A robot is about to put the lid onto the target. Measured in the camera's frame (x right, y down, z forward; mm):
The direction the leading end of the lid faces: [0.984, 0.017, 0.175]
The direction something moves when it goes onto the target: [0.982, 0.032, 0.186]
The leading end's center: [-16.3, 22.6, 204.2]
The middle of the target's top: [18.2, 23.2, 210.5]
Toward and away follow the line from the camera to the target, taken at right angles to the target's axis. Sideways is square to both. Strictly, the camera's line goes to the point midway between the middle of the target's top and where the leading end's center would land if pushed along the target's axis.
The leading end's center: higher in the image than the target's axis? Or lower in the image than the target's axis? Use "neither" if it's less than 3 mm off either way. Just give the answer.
neither
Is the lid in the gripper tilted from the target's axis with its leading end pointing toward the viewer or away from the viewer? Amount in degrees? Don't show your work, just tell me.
toward, 1°
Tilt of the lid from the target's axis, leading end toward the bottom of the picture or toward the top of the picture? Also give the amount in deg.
up, 1°
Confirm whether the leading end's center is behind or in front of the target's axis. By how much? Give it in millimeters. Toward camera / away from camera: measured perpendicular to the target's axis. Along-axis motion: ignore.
0 mm
